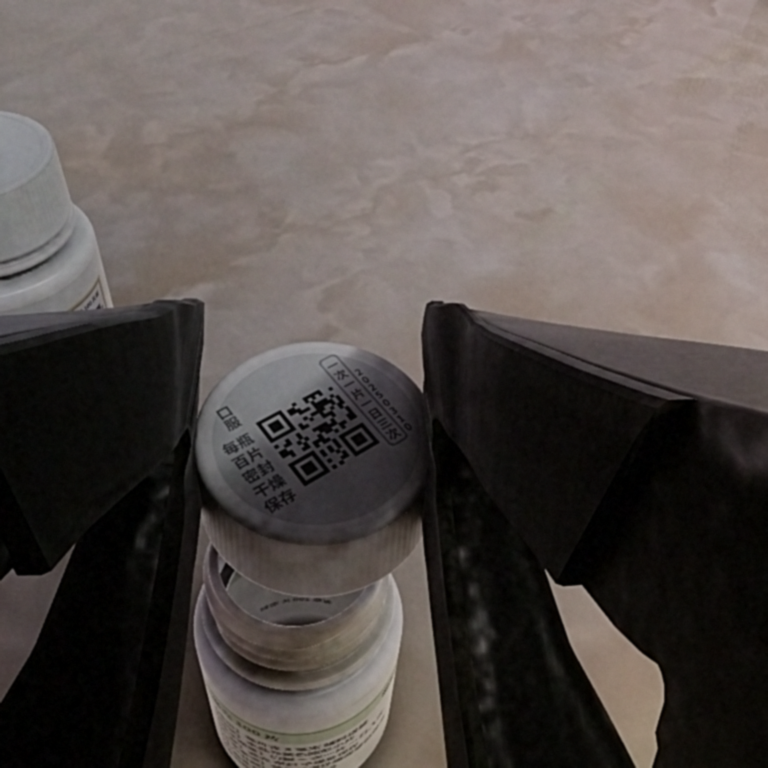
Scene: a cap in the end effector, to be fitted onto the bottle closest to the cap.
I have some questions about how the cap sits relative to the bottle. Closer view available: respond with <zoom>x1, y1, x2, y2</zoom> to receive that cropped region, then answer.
<zoom>90, 270, 500, 680</zoom>
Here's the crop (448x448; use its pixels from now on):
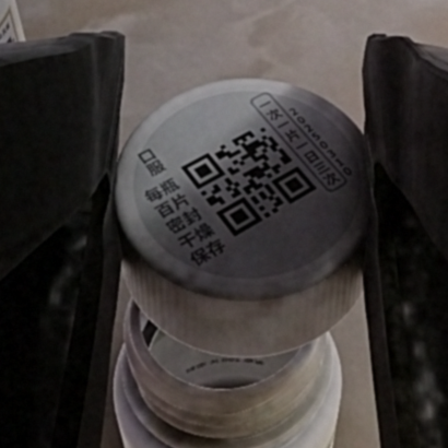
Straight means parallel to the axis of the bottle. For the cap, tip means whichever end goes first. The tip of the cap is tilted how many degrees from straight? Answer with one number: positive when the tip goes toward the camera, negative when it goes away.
-4°
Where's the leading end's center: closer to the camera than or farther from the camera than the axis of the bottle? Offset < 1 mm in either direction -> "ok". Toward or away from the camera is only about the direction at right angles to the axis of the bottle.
ok
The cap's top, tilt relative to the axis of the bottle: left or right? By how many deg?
0 degrees
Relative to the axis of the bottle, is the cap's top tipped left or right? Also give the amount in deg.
0 degrees
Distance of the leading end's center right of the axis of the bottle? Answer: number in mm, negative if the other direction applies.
3
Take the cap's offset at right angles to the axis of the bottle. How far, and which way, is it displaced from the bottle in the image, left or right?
3 mm right
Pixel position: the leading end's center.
(248, 239)
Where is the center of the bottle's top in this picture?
(226, 309)
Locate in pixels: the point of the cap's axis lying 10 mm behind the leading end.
(248, 185)
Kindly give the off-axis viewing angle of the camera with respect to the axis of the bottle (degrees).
31 degrees
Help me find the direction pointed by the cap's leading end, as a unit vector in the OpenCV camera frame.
[-0.07, 0.62, 0.78]
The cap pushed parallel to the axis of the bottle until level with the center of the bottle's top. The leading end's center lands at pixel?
(248, 307)
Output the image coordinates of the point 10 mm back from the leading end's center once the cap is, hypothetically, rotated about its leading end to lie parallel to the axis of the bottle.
(248, 179)
